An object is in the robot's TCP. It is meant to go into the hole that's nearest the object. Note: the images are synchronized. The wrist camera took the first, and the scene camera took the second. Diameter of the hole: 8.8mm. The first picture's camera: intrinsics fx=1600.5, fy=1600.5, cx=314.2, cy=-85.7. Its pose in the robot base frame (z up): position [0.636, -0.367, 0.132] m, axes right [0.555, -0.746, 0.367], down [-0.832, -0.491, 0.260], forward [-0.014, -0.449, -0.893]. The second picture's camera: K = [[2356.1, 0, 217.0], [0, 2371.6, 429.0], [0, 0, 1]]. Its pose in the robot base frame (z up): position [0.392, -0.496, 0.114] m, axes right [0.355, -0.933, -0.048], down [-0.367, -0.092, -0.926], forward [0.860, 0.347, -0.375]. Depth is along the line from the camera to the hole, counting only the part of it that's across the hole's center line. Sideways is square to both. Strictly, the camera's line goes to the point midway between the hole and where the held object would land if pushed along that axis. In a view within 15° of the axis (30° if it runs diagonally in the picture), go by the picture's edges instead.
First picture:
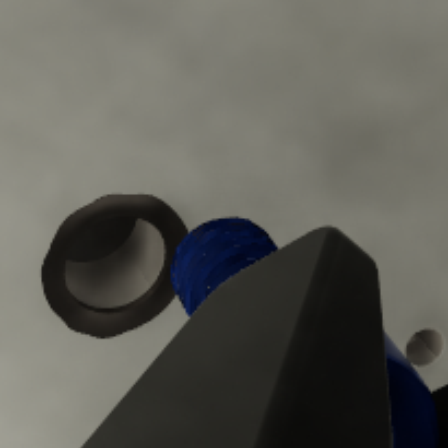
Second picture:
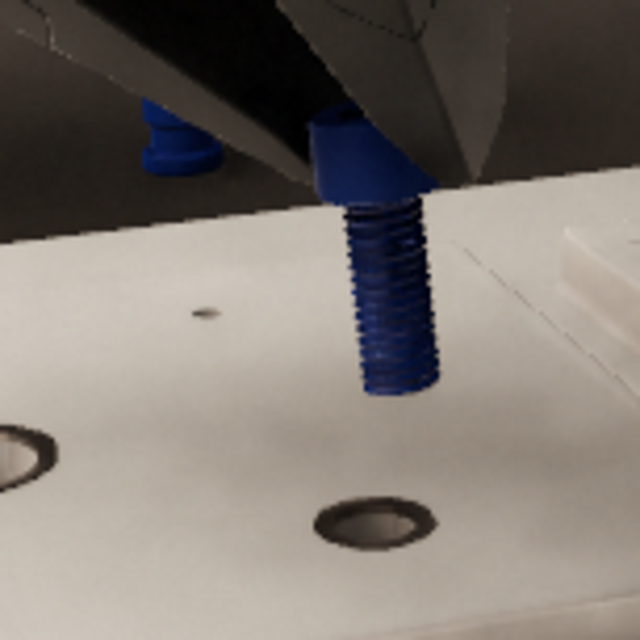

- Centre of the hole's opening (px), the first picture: [116, 265]
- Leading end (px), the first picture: [222, 264]
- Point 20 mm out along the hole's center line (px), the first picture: [188, 392]
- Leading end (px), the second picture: [401, 382]
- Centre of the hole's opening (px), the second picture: [374, 522]
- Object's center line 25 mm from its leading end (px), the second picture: [375, 143]
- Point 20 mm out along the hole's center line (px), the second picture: [369, 337]
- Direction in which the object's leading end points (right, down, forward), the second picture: [0.13, 0.94, 0.32]
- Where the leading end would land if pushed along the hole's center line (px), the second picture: [404, 494]
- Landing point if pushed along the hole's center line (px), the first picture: [175, 196]
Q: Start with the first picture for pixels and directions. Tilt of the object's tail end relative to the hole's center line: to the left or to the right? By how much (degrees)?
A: Left, 1.3°
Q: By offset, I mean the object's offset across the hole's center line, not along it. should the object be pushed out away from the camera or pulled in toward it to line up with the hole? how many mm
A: pushed out away from the camera, 2.5 mm
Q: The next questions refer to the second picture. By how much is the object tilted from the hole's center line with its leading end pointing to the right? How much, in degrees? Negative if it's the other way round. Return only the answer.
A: 4.9
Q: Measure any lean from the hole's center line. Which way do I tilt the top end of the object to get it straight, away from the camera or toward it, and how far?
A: Toward the camera, 2.9 degrees
